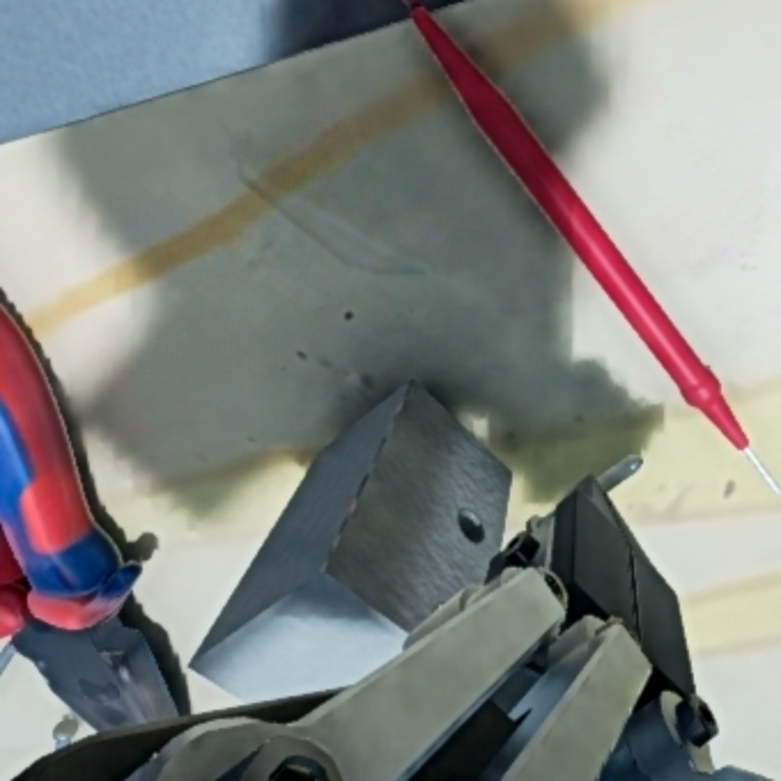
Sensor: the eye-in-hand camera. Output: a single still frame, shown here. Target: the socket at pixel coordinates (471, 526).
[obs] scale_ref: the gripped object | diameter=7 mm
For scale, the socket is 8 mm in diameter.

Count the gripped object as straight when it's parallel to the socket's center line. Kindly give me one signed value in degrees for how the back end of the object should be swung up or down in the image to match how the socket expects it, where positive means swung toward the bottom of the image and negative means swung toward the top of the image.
+2°

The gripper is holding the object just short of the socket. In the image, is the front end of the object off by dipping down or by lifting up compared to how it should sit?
down

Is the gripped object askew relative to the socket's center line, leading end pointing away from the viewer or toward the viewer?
away

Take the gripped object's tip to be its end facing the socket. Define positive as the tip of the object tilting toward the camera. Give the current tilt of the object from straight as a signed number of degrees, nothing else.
-4

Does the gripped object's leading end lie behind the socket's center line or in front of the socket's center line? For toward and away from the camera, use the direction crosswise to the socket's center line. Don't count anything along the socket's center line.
behind

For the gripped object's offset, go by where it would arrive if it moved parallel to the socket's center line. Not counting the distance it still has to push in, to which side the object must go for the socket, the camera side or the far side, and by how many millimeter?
To the camera side, 6.5 mm.

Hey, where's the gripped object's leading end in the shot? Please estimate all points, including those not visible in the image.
[532, 534]

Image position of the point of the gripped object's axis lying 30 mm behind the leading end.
[633, 463]

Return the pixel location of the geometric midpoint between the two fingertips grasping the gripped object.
[585, 485]

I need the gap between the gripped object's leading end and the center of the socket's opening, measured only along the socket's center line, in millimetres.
8.4 mm

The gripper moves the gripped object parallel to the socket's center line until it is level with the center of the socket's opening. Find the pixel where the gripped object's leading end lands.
[505, 552]
